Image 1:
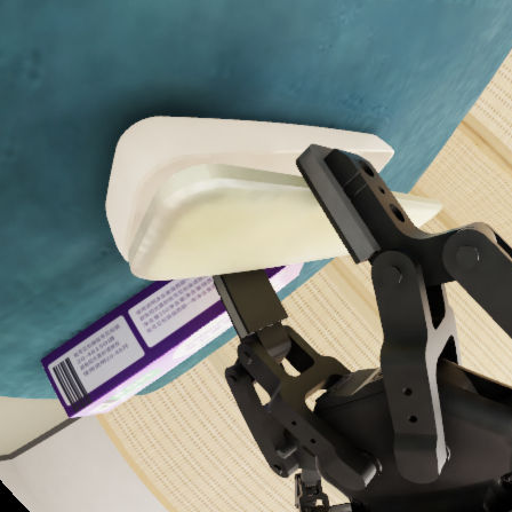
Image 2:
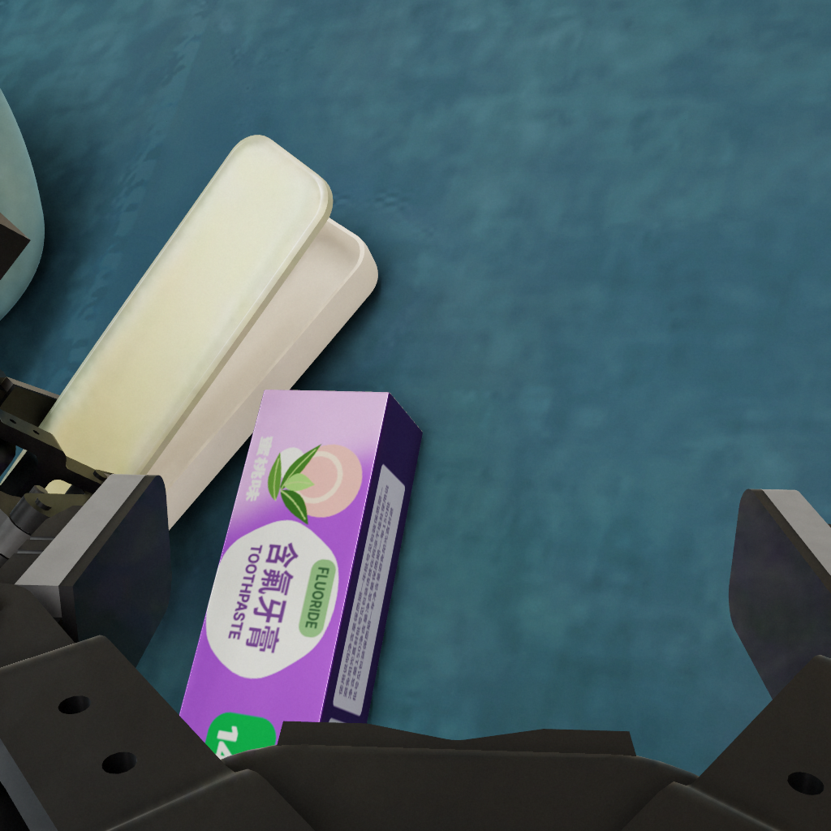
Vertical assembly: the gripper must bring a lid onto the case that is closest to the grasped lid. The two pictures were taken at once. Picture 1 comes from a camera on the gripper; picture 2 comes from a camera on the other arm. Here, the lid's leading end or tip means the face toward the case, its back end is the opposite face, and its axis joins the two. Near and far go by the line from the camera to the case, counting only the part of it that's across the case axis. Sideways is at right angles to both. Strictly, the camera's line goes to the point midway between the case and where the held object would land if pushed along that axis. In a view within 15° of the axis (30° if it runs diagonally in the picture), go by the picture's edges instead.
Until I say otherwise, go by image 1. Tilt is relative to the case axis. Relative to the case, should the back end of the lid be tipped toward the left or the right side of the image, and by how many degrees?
Toward the right side, 13 degrees
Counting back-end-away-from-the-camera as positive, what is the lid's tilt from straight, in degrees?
-7 degrees
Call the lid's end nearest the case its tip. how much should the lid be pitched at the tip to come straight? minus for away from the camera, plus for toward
+7°
